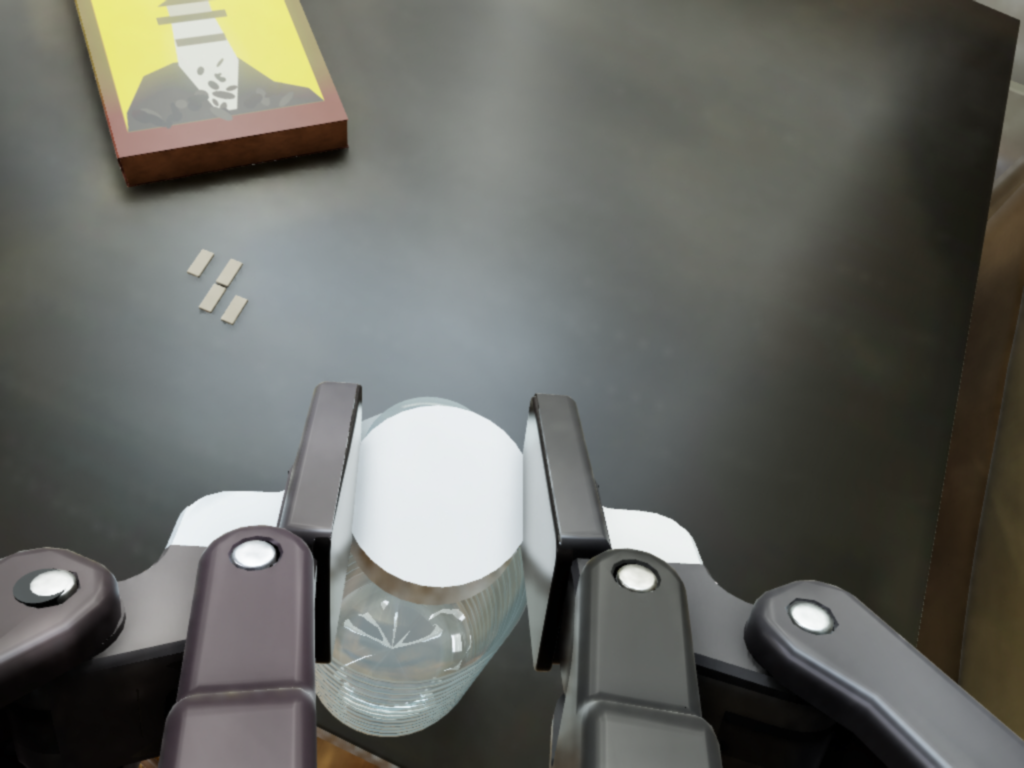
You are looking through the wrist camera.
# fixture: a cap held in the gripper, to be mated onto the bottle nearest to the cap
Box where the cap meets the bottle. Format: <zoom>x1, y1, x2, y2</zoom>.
<zoom>90, 208, 650, 768</zoom>
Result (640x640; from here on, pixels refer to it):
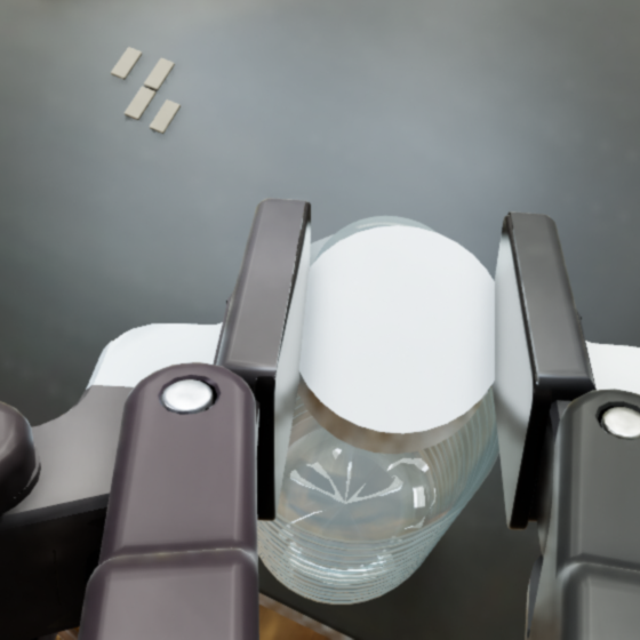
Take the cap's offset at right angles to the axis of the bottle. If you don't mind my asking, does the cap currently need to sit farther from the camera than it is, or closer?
farther
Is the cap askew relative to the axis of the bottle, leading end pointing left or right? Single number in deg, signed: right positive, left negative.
0
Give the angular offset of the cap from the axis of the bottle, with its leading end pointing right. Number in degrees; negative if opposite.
0
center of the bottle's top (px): (388, 286)
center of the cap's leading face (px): (393, 352)
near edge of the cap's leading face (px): (373, 452)
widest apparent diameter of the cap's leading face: 202 px
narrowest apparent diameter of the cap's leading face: 193 px
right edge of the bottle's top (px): (467, 301)
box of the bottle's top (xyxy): [308, 215, 467, 362]
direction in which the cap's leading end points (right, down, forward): [-0.15, 0.45, 0.88]
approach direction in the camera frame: [-0.15, 0.46, 0.88]
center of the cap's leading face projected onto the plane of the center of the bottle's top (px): (389, 368)
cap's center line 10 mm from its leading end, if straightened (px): (398, 328)
